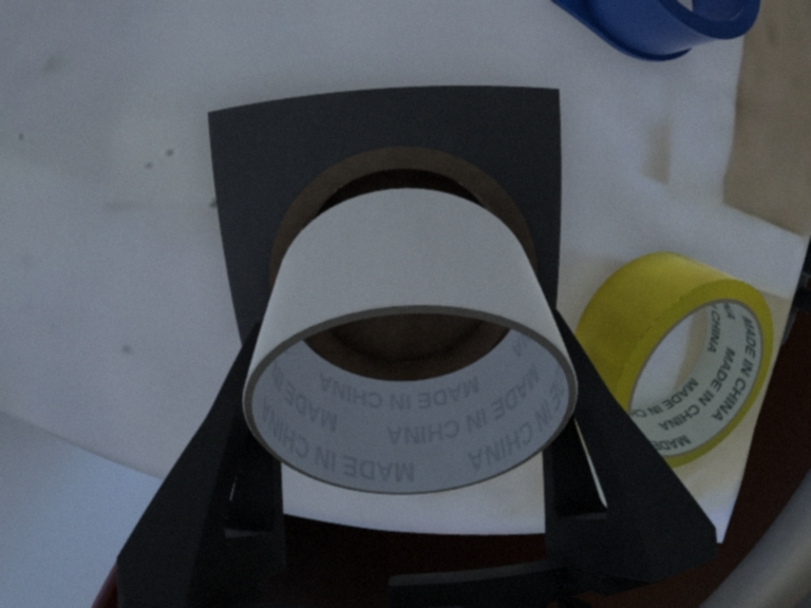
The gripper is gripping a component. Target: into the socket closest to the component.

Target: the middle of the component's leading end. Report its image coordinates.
[405, 305]
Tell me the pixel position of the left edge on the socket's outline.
[289, 295]
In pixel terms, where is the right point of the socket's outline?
[518, 279]
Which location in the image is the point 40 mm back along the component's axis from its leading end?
[411, 412]
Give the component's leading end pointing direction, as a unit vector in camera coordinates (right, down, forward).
[-0.04, -0.66, 0.75]
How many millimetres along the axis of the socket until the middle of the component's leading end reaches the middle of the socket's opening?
17.2 mm
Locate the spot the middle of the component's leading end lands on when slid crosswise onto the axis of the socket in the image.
[405, 303]
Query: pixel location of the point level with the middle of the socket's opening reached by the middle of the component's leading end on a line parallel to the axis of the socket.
[404, 288]
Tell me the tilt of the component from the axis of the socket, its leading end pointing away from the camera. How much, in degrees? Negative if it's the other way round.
-21
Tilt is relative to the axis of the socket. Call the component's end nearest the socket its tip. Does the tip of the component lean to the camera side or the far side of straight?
It leans to the camera side, by 21°.
